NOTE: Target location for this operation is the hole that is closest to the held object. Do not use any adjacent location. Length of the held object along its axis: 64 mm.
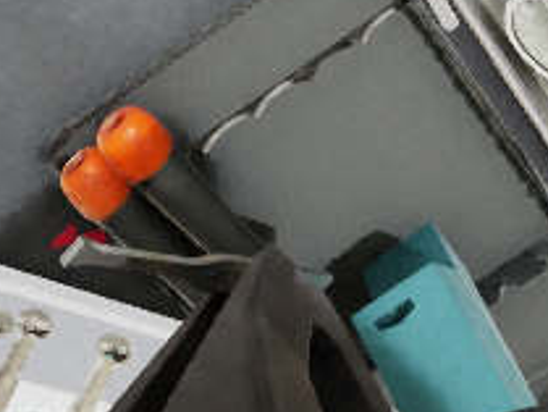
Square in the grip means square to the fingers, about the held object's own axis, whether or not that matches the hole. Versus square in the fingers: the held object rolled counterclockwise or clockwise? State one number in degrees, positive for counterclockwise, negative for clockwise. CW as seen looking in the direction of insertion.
12

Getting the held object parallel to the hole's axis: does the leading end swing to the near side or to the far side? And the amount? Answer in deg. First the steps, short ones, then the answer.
Leading end at [320, 289]
50 mm back along its center line: [146, 262]
If it were straight, that would be at [147, 257]
The difference has a component of 0.8 px to the far side
At about 6.42 px/mm, that's 0.8 / 6.42 = 0.1 mm
Its back end leans asin(0.1 / 50) = 0° that way
=> 0 degrees

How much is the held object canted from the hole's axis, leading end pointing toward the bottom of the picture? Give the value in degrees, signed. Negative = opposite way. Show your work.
Leading end at [320, 289]
50 mm back along its center line: [146, 262]
If it were straight, that would be at [147, 257]
The difference has a component of 5.0 px toward the bottom of the picture
At about 8.41 px/mm, that's 5.0 / 8.41 = 0.6 mm
Its back end leans asin(0.6 / 50) = 1° that way, so its leading end points toward the top of the picture
=> -1

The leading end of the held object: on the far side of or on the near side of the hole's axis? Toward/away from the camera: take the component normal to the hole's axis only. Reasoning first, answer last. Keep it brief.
Leading end at [320, 289], hole at [395, 316]
Gap along the axis ≈ 15.6 mm
Pushed straight in, it lands at [356, 296]
Its miss has a component of 41.6 px to the far side
Scale that way ≈ 5.06 px/mm
Offset = 41.6 / 5.06 = 8.2 mm
=> Far side
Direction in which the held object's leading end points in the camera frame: [0.46, 0.34, 0.82]
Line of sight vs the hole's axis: 21 degrees
